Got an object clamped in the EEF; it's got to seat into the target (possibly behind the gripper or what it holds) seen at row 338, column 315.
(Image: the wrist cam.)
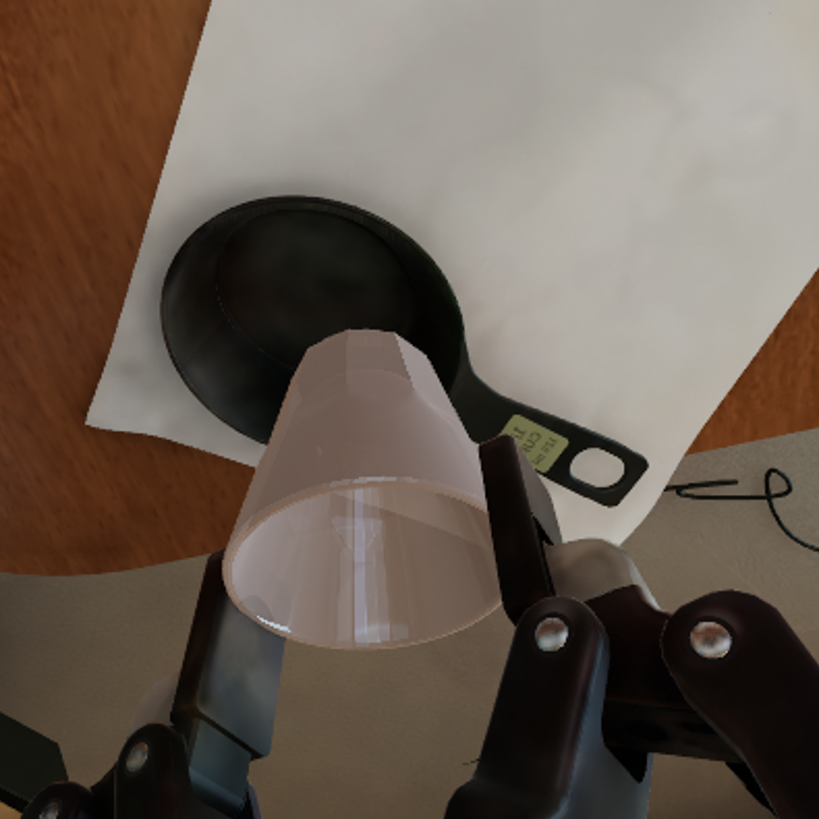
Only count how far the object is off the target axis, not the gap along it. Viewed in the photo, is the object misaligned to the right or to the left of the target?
Right
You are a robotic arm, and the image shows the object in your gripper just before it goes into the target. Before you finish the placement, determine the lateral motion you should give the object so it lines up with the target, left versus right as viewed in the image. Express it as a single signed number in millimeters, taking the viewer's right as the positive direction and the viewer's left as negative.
-13 mm
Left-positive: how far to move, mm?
13 mm
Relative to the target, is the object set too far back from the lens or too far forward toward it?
Too far forward toward the lens, 2 mm.
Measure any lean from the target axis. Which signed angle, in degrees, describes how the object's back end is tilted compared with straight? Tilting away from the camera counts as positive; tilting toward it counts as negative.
+16°
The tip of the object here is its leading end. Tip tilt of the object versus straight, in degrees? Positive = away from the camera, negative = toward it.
-16°
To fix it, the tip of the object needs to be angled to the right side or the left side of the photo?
It needs to be angled to the right side.
